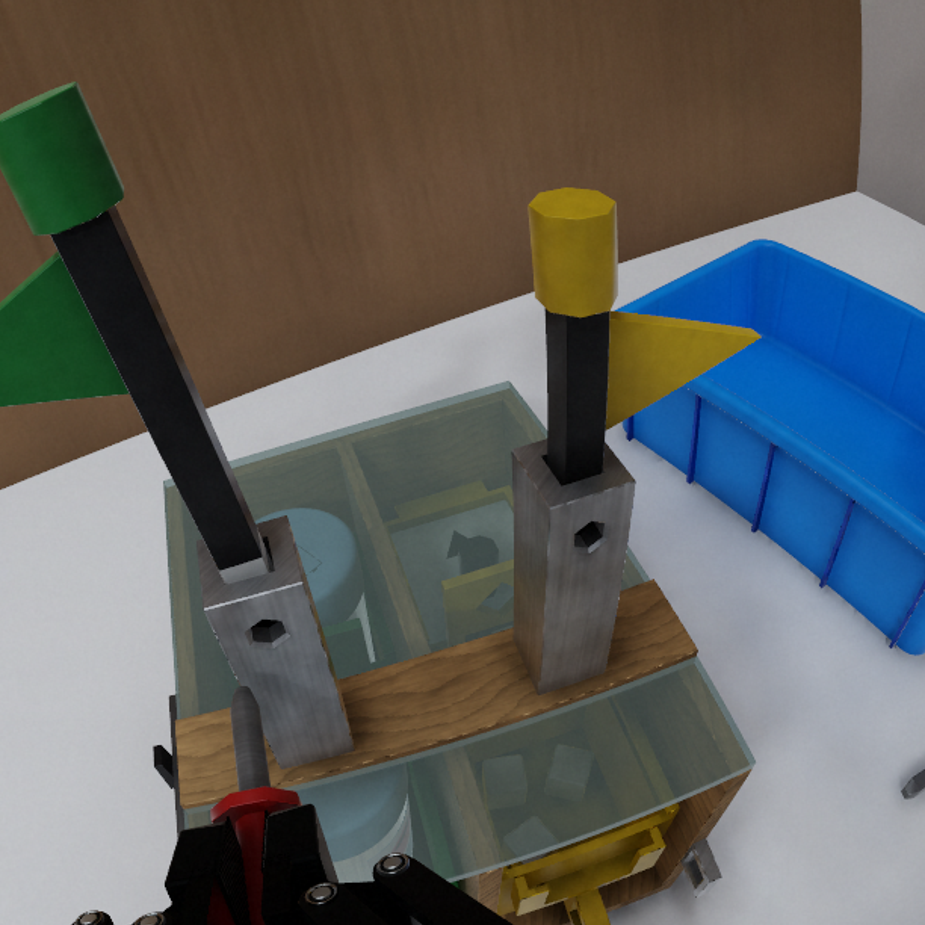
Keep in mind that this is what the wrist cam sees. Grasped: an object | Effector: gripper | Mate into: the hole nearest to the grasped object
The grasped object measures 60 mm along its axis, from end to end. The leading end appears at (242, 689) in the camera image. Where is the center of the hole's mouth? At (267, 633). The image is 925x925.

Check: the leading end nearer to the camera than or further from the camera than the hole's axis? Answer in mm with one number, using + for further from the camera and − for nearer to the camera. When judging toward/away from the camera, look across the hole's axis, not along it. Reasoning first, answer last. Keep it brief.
Leading end at (242, 689), hole at (267, 633)
Gap along the axis ≈ 6.5 mm
Pushed straight in, it lands at (238, 665)
Its miss has a component of 26.3 px further from the camera
Scale that way ≈ 3.0 px/mm
Offset = 26.3 / 3.0 = 8.8 mm
Answer: 8.8
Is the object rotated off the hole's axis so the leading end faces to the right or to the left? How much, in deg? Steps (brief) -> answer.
Leading end at (242, 689)
30 mm back along its center line: (258, 821)
If it were straight, that would be at (260, 820)
The difference has a component of 1.6 px to the left
At about 5.54 px/mm, that's 1.6 / 5.54 = 0.3 mm
Its rear end leans asin(0.3 / 30) = 1° that way, so its leading end points to the right
Answer: 1 degree right
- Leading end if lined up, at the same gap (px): (272, 658)
